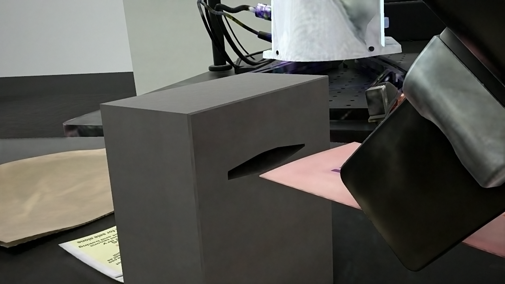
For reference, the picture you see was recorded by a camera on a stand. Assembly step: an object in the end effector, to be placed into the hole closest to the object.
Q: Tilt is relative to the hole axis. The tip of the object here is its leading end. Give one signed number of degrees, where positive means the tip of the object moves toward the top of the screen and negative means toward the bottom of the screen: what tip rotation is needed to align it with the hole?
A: -6
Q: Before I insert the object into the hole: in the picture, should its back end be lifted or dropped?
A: Lifted
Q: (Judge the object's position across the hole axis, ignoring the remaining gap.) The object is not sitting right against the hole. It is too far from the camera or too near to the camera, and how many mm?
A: Too near to the camera, by 14.9 mm.
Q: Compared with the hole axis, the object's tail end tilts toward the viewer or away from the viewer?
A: Toward
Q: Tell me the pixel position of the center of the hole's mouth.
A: [269, 159]
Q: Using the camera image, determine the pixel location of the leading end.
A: [310, 156]
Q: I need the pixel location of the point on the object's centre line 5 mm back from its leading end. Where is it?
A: [325, 161]
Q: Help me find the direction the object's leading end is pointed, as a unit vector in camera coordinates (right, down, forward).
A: [-0.66, -0.20, 0.73]
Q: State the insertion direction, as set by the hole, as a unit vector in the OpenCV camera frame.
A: [-0.78, -0.11, 0.61]
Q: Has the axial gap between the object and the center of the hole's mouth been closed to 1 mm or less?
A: No
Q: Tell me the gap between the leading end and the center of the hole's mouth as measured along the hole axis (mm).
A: 22.8
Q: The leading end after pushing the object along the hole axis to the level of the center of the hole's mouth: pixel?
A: [239, 145]
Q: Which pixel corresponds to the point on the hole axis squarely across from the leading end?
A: [337, 170]
